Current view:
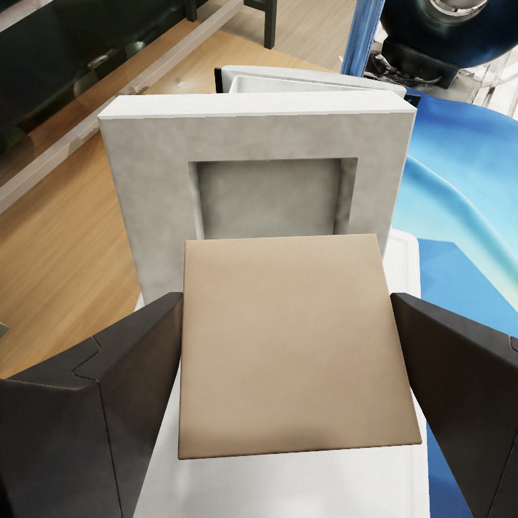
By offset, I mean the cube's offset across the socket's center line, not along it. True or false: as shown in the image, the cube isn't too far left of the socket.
False
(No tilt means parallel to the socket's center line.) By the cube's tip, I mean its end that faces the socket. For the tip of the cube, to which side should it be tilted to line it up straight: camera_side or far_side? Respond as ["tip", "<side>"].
["tip", "far_side"]
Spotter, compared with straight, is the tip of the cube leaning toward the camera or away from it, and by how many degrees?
Toward the camera, 28°
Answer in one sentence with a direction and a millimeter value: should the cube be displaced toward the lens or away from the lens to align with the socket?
It should be displaced 8 mm toward the lens.
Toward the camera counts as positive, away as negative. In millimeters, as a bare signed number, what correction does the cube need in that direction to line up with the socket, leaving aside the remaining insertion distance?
8
